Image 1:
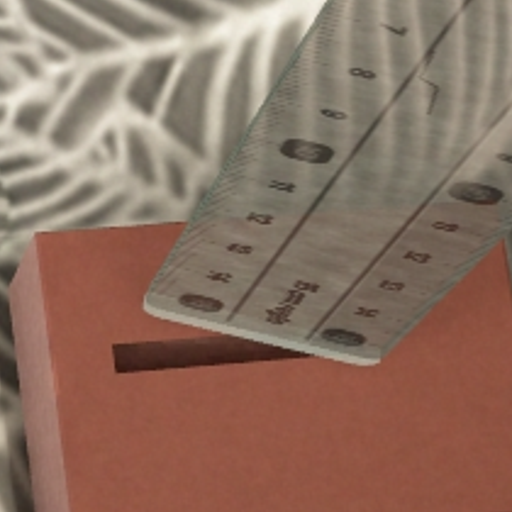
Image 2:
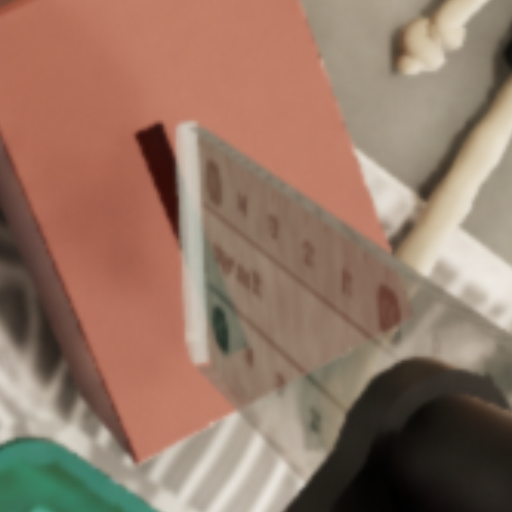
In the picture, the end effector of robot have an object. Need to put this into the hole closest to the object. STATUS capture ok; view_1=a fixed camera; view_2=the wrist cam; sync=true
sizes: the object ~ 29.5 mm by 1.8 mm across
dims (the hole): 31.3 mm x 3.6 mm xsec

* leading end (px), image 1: x=257, y=333
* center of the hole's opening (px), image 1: x=239, y=348
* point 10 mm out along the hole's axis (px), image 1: x=257, y=327
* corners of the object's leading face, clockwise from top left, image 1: x=145, y=299, x=371, y=354, x=369, y=367, x=142, y=313
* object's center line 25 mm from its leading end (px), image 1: x=308, y=270
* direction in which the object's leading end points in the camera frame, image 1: [-0.18, 0.27, 0.95]
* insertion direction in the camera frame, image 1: [-0.18, 0.25, 0.95]
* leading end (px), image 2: x=187, y=237
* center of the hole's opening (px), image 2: x=192, y=241
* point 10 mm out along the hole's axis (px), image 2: x=220, y=263
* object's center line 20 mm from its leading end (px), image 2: x=242, y=285
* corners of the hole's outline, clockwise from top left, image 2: x=134, y=133, x=161, y=120, x=249, y=345, x=223, y=358
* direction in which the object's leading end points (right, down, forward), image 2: [-0.33, -0.14, 0.93]
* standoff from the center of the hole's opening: 3 mm
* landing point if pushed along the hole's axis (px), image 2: x=180, y=232
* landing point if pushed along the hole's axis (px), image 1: x=252, y=339

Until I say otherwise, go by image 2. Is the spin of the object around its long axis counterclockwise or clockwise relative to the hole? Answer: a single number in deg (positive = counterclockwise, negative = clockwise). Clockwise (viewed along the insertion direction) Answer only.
-19

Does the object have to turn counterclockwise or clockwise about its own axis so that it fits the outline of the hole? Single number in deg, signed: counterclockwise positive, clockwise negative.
19

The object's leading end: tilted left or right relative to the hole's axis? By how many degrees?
1° right

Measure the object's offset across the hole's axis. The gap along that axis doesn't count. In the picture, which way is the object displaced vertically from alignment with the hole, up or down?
Up

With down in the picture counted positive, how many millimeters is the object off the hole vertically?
-1 mm

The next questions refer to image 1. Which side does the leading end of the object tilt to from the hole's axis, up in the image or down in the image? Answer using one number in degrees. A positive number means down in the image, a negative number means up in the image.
1
